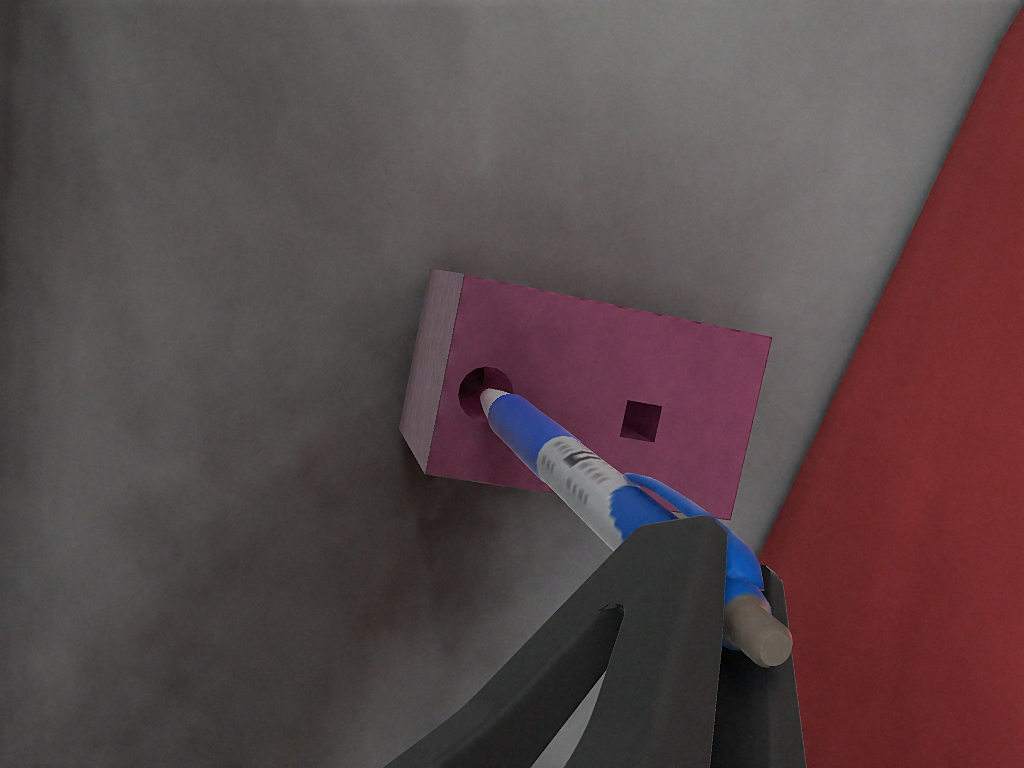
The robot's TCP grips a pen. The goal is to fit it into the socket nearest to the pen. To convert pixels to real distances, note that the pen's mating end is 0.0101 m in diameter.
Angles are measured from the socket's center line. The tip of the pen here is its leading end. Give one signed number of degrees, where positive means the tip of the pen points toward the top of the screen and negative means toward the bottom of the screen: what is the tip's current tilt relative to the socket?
3
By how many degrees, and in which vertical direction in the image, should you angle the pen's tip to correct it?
3° down
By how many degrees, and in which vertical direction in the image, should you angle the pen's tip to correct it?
3° down
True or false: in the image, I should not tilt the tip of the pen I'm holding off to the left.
True
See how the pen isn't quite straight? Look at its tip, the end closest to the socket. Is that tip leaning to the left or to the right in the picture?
Left
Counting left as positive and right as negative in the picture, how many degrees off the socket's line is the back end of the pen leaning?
-2°
